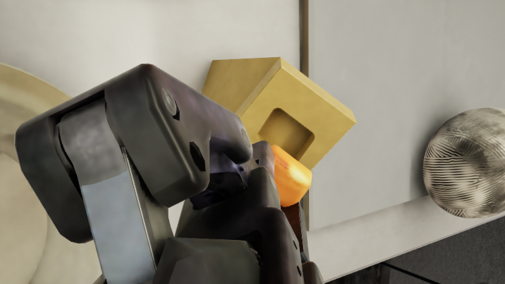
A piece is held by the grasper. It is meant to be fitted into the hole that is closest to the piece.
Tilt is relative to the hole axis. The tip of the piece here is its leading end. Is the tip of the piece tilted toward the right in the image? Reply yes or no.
yes
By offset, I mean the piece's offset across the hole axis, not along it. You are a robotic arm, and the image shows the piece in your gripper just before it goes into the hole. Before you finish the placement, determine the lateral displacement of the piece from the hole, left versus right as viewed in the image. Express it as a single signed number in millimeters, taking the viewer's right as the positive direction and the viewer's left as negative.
-2.0 mm
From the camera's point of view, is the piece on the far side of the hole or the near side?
The near side
